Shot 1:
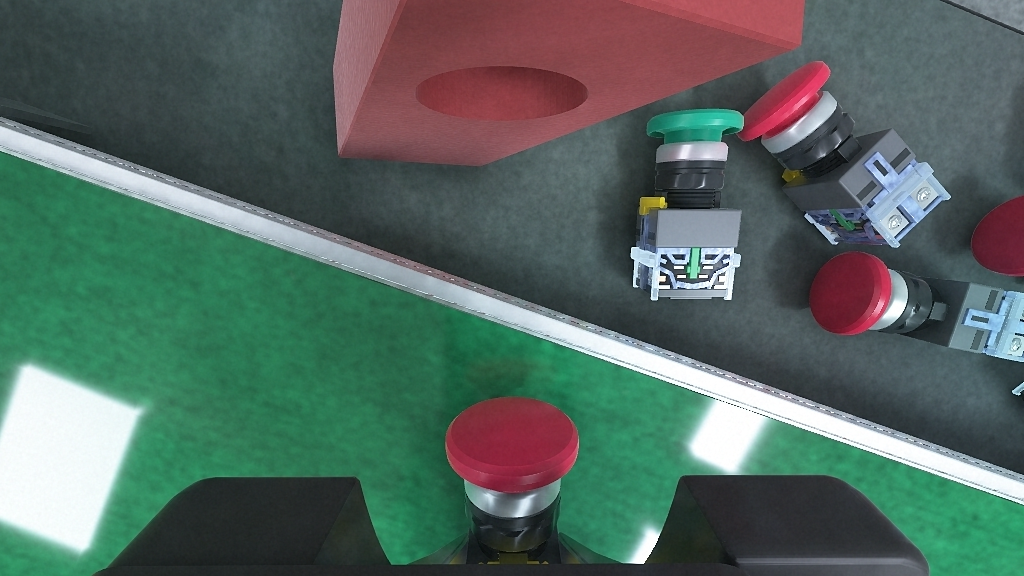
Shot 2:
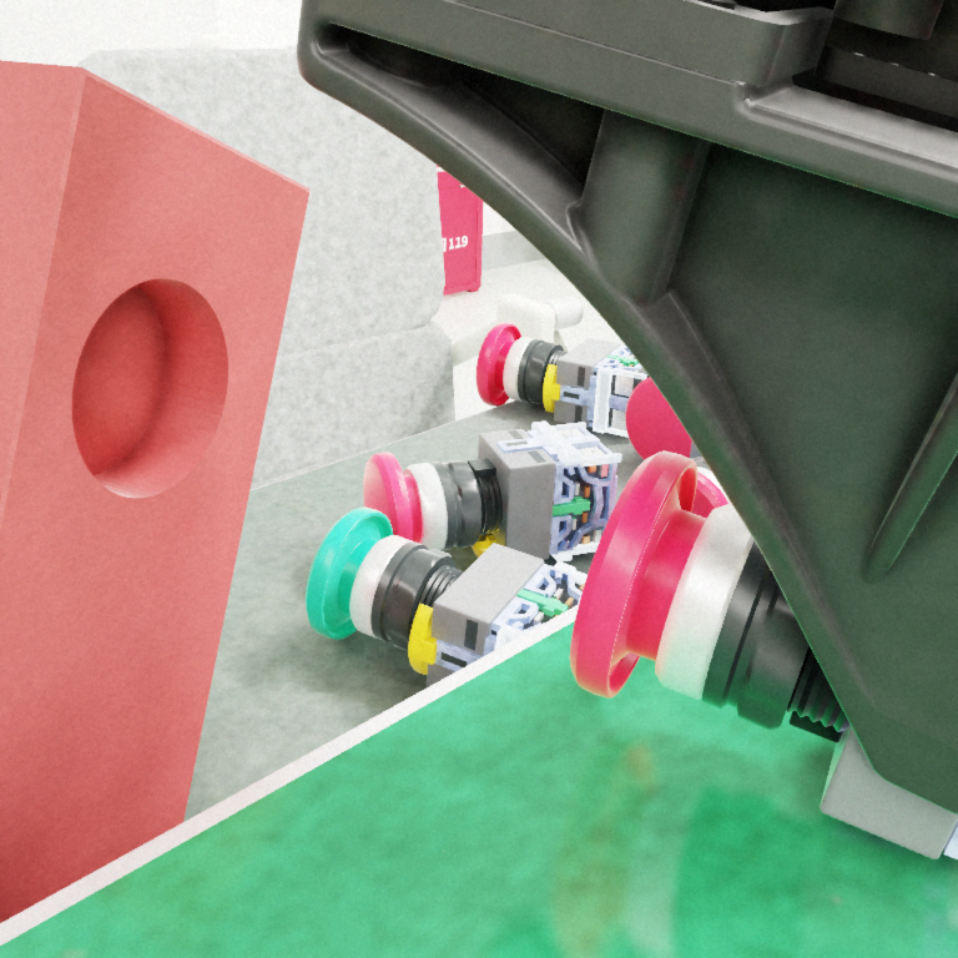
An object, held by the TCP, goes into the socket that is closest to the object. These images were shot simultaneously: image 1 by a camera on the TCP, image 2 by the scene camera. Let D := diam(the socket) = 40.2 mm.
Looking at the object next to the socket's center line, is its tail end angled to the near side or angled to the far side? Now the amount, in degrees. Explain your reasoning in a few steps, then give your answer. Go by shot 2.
If it were straight, the object would be seen about 75° from end-on
It's seen about 79° from end-on
Its tail end leans 79 - 75 = 4° to the far side, so its leading end points to the near side
So: 4 degrees to the far side

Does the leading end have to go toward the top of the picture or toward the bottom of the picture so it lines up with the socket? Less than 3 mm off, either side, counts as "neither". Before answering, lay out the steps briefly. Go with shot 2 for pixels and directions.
Leading end at (606, 562), socket at (157, 390)
Gap along the axis ≈ 86.6 mm
Pushed straight in, it lands at (172, 449)
Its miss has a component of 54.0 px toward the bottom of the picture
Scale that way ≈ 5.4 px/mm
Offset = 54.0 / 5.4 = 10.0 mm
So: up

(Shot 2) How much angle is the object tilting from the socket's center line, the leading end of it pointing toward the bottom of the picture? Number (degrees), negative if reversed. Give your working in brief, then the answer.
Leading end at (606, 562)
30 mm back along its center line: (796, 631)
If it were straight, that would be at (801, 613)
The difference has a component of 19.7 px toward the bottom of the picture
At about 6.84 px/mm, that's 19.7 / 6.84 = 2.9 mm
Its tail end leans asin(2.9 / 30) = 6° that way, so its leading end points toward the top of the picture
So: -6

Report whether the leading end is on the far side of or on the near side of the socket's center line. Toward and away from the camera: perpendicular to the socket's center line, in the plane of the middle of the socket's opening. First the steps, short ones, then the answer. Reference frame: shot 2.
Shot 2: leading end at (606, 562), socket at (157, 390)
Shot 1: leading end at (511, 422), socket at (501, 98)
Let g be the gap along the axis, d the offset away from shot 2's camera, and s the offset downward in shot 2
s ≈ 10.0 mm
In shot 2 it looks 70.9 mm out along the axis: 0.76 g + 0.65 d - 0.02 s = 70.9
In shot 1 it looks 2.2 mm across the axis (right is positive): 0.87 d - 0.49 s = 2.2
Solving: g = 86.6 mm, d = 8.2 mm
So: far side
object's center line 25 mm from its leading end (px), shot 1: (512, 494)
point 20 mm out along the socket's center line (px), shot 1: (502, 185)
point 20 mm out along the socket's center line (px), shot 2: (246, 411)
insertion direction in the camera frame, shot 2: [-0.90, -0.22, 0.38]
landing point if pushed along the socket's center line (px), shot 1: (510, 113)

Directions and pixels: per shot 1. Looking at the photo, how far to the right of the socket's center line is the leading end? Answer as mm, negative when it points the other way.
2.1

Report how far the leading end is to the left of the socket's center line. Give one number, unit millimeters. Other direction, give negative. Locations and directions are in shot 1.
-2.1
